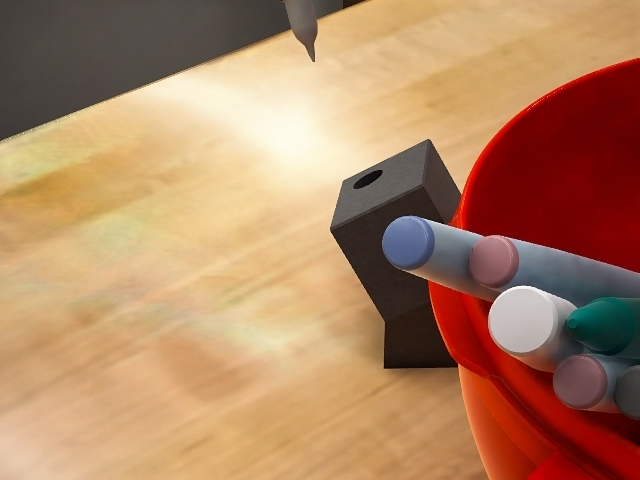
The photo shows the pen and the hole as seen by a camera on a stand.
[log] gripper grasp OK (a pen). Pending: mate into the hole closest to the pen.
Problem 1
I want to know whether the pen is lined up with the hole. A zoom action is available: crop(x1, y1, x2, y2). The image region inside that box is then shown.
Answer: crop(200, 0, 480, 280)
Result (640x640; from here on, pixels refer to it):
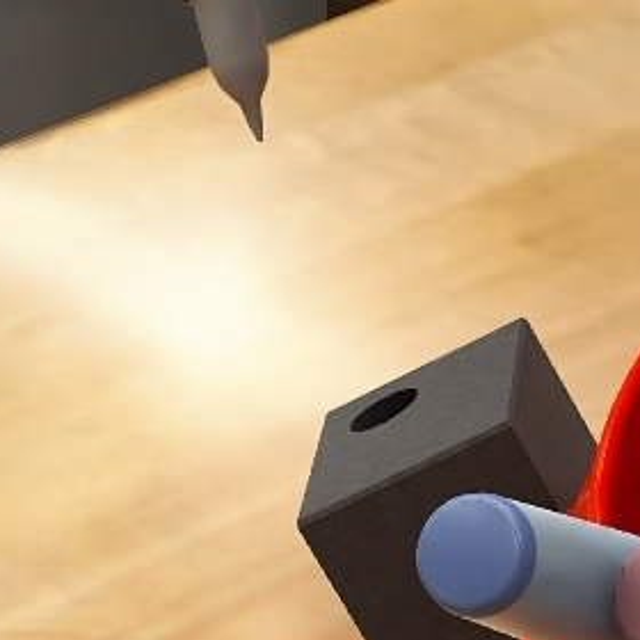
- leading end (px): (260, 141)
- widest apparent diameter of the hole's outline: 77 px
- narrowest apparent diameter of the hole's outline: 22 px
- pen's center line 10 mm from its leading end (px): (234, 43)
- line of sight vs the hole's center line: 73°
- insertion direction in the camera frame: [0.49, 0.82, 0.30]
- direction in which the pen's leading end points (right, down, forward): [0.26, 0.97, 0.02]
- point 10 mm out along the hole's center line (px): (336, 329)
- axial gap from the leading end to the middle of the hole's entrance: 31.7 mm
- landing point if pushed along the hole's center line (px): (414, 406)
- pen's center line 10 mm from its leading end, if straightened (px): (210, 55)
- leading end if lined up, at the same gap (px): (230, 148)
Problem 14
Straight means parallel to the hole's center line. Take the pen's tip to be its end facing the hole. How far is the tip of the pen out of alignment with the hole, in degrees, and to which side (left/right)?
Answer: 15 degrees, left
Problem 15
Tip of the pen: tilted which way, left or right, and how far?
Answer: 15° to the left
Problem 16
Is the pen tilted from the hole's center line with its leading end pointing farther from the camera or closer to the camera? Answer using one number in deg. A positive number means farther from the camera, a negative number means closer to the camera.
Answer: -17
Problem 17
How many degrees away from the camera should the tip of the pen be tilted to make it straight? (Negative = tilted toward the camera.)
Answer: 17°
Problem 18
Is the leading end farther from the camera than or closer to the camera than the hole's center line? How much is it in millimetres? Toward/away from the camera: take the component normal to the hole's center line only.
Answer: 4.6 mm closer
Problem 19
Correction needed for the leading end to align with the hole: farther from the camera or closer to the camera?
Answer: farther
